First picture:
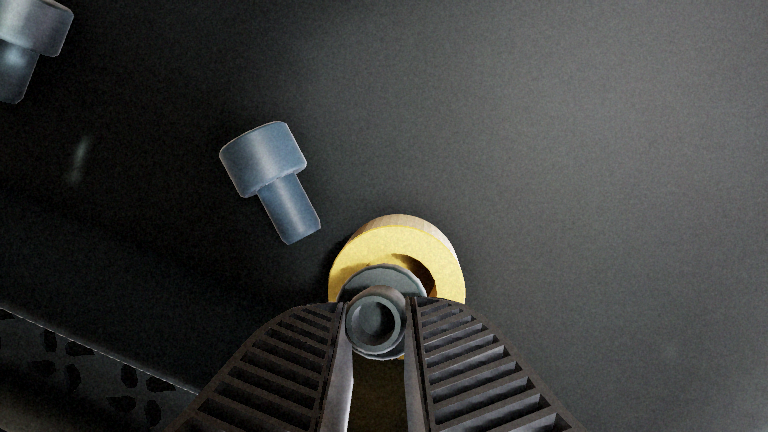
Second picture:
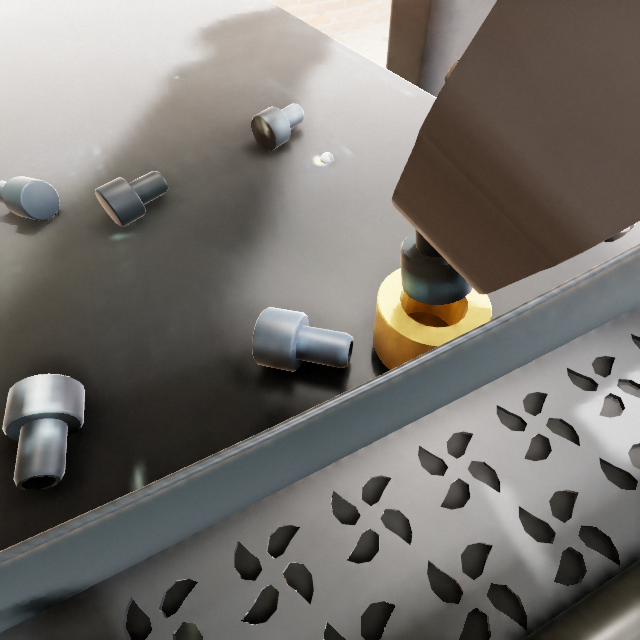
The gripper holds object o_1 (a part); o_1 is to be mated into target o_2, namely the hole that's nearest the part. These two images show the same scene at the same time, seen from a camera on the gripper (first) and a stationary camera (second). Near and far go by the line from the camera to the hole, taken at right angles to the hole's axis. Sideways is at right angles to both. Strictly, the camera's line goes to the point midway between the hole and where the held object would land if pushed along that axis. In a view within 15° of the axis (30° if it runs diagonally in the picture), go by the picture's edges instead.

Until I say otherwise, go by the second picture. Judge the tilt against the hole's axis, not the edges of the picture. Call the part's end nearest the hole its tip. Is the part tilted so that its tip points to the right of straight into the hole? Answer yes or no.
yes
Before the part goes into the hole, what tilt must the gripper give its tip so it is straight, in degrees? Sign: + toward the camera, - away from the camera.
-3°
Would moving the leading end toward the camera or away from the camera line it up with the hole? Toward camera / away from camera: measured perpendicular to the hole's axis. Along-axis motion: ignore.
away
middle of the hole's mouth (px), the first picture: (395, 294)
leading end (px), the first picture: (385, 305)
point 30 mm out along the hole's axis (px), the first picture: (389, 335)
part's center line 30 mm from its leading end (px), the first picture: (373, 322)
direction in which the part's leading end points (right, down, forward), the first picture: [0.07, 0.06, 1.00]
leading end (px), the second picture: (436, 283)
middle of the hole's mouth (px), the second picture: (433, 300)
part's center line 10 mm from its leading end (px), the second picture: (437, 256)
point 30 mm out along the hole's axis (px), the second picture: (456, 223)
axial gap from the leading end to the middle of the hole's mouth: 9.6 mm
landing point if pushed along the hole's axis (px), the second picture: (430, 304)
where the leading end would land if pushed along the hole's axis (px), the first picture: (387, 294)
